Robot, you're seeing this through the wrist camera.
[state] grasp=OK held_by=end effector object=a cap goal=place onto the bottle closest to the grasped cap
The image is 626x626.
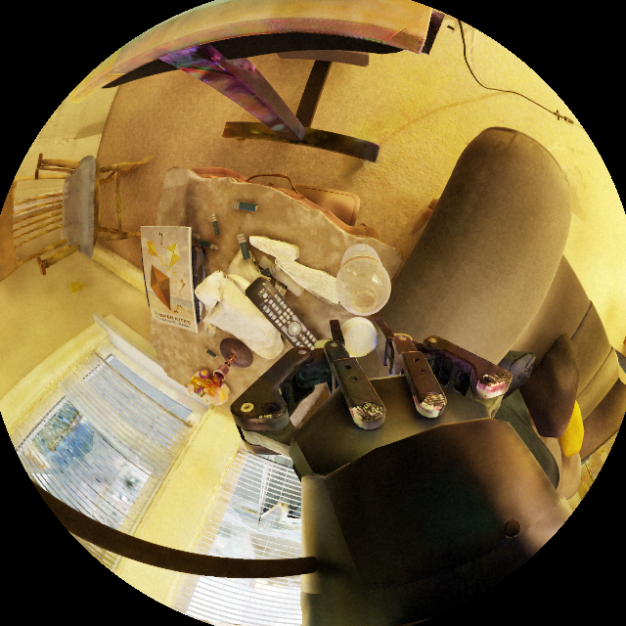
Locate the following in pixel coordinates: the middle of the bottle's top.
(364, 303)

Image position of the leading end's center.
(356, 334)

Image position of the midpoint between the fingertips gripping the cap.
(355, 330)

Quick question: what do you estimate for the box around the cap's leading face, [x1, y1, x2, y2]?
[337, 317, 375, 351]

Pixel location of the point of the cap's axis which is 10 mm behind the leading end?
(359, 340)

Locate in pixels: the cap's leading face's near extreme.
(355, 317)

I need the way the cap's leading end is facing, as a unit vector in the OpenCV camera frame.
[-0.01, -0.35, 0.94]

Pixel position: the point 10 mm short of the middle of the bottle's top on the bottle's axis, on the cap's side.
(364, 307)

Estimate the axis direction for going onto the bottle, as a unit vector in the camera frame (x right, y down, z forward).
[0.18, -0.44, 0.88]

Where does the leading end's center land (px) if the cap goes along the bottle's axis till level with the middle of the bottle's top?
(357, 305)

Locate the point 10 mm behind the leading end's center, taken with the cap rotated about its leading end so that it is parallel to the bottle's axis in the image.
(356, 341)

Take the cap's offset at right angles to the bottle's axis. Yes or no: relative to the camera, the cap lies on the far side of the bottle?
Yes

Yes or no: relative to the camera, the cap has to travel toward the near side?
Yes

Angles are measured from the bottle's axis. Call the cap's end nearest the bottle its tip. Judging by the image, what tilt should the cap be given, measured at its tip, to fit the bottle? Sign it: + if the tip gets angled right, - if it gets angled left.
12°

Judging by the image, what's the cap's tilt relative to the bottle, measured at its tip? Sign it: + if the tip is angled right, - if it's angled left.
-12°

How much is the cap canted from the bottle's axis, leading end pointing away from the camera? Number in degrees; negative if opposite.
5

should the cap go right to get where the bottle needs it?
yes

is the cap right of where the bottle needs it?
no
